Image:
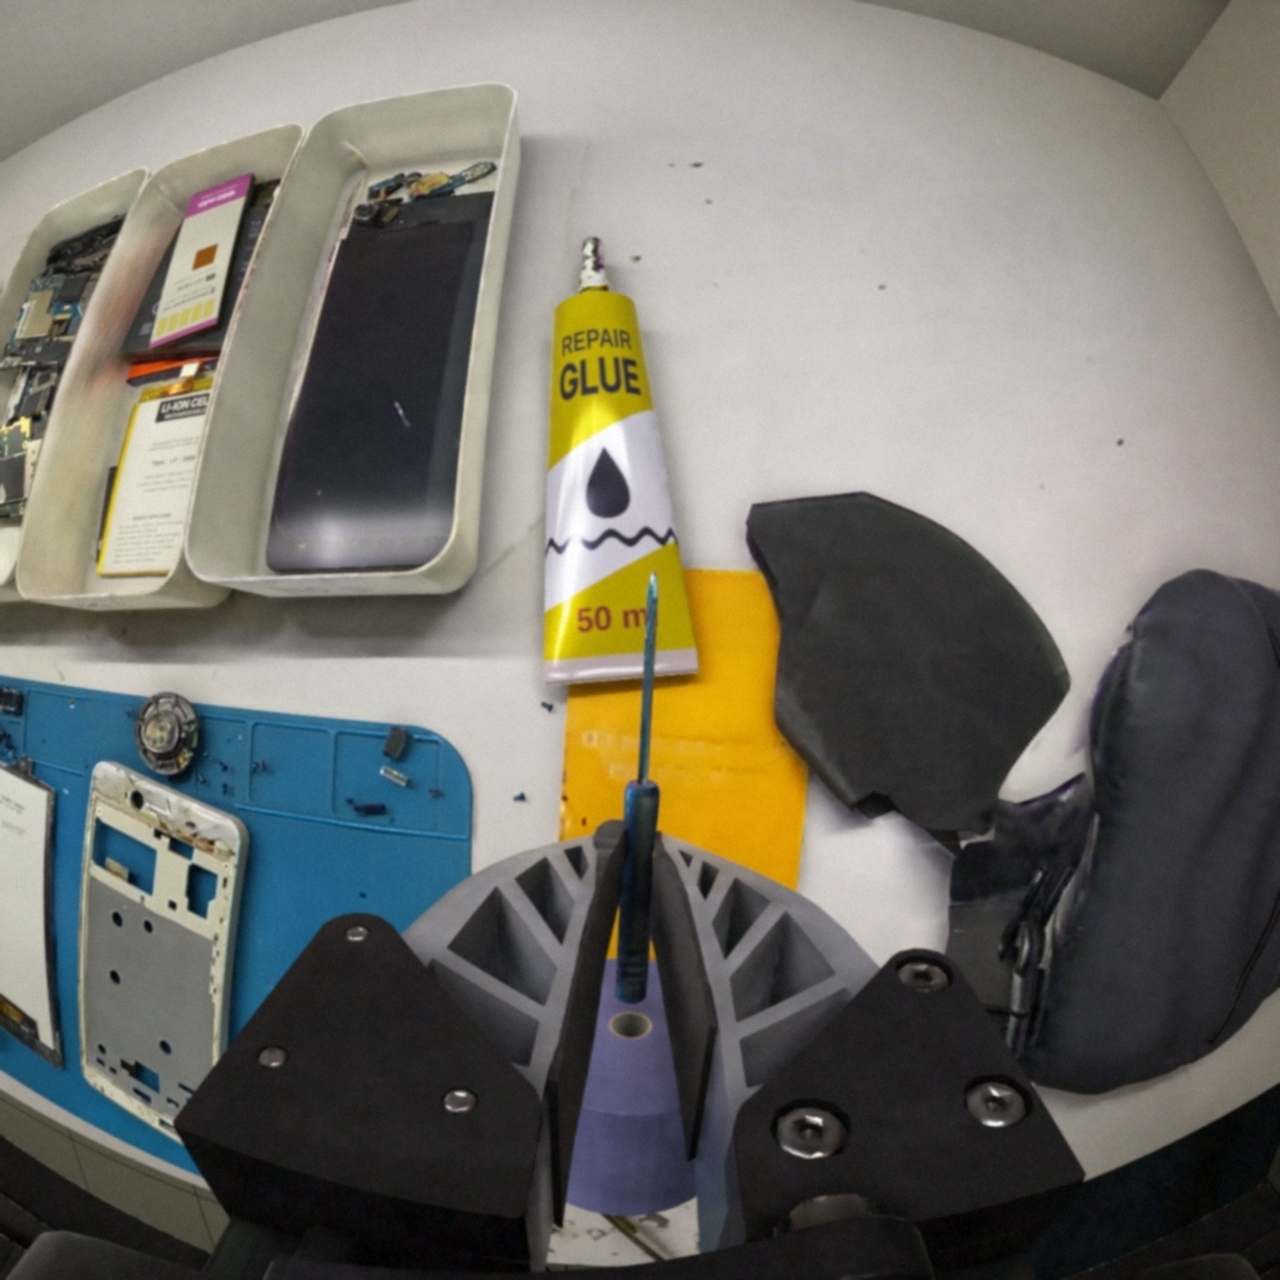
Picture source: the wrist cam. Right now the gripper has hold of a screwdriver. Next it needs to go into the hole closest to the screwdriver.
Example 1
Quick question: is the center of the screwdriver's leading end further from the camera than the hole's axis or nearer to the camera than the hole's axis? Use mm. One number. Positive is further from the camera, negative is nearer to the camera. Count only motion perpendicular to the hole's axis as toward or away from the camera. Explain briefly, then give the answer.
Leading end at (630, 996), hole at (630, 1025)
Gap along the axis ≈ 7.5 mm
Pushed straight in, it lands at (629, 1024)
Its miss has a component of 1.0 px further from the camera
Scale that way ≈ 3.13 px/mm
Offset = 1.0 / 3.13 = 0.3 mm
=> 0.3
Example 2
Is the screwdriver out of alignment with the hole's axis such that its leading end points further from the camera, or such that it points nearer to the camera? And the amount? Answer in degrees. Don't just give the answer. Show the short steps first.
If it were straight, the screwdriver would be seen about 51° from end-on
It's seen about 54° from end-on
Its tail end leans 54 - 51 = 3° further from the camera, so its leading end points nearer to the camera
=> 3° nearer
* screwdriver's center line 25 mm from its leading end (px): (637, 886)
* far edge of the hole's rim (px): (631, 1013)
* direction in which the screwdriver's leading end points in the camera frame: [-0.05, 0.99, 0.09]
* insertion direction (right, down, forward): [-0.05, 0.99, 0.14]
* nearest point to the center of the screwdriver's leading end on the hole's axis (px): (632, 997)
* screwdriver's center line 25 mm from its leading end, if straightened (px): (637, 890)
